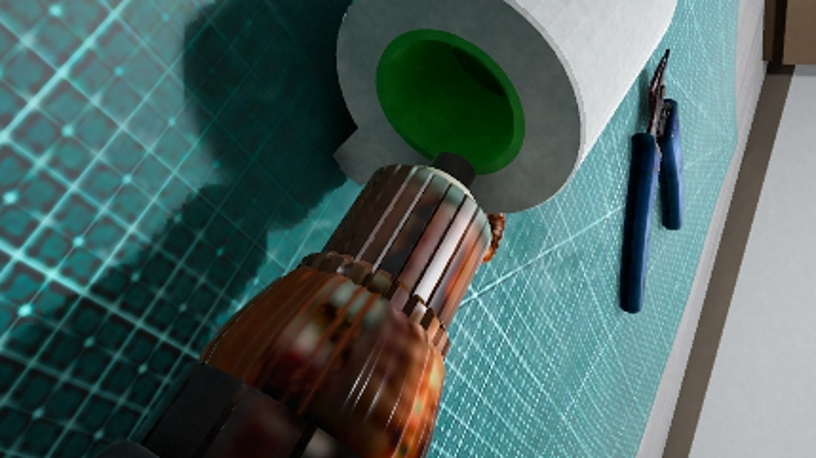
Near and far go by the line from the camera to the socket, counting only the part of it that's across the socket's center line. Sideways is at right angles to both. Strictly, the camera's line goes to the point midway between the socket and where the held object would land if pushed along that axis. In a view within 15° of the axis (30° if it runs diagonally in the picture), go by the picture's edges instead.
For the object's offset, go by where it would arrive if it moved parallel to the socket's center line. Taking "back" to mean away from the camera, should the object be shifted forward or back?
forward

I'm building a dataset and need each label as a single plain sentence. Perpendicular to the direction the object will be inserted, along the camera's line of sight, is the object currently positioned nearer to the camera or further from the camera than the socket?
It is positioned further from the camera.

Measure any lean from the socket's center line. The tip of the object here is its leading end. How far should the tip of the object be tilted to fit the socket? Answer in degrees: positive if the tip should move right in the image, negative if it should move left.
+8°

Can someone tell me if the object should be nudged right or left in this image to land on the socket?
It should be nudged left.

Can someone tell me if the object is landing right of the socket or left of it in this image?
It's landing right of it.

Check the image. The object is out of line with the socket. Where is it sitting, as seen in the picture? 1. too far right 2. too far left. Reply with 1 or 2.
1

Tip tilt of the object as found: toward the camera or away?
As found, the tip is tilted 5° toward the camera.
